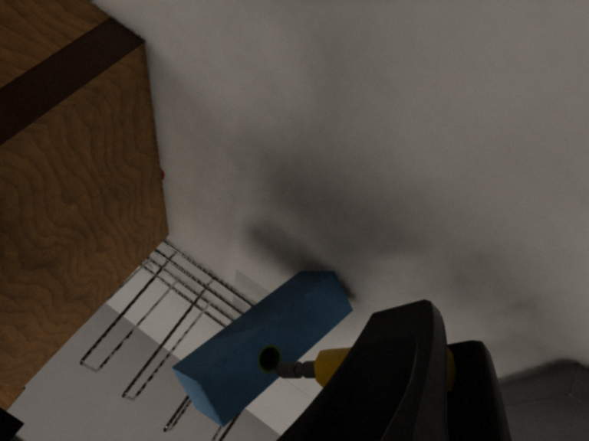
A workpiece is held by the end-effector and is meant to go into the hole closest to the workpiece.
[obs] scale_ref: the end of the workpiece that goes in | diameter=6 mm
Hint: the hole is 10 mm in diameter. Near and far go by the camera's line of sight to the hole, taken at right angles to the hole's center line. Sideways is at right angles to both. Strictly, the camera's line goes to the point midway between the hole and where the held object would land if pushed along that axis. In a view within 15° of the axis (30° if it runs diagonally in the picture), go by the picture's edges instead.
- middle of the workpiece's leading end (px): [276, 370]
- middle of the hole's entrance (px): [269, 358]
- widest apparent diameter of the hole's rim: 24 px
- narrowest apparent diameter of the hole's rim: 19 px
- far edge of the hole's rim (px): [278, 362]
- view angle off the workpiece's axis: 37°
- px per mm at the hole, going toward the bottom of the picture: 2.4
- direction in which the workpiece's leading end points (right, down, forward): [-0.63, 0.27, 0.73]
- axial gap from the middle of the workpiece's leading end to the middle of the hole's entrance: 15.9 mm
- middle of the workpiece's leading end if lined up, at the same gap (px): [290, 365]
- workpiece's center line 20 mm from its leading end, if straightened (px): [306, 380]
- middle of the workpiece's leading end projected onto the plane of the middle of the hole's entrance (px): [256, 363]

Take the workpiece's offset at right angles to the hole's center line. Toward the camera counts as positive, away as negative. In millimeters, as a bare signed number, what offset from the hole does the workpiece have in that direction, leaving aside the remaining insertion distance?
5.5

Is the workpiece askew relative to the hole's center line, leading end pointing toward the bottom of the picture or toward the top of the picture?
down

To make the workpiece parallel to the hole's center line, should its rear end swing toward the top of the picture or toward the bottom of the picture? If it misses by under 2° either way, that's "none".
down

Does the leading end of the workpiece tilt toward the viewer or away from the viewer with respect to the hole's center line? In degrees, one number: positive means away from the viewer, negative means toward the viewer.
-1
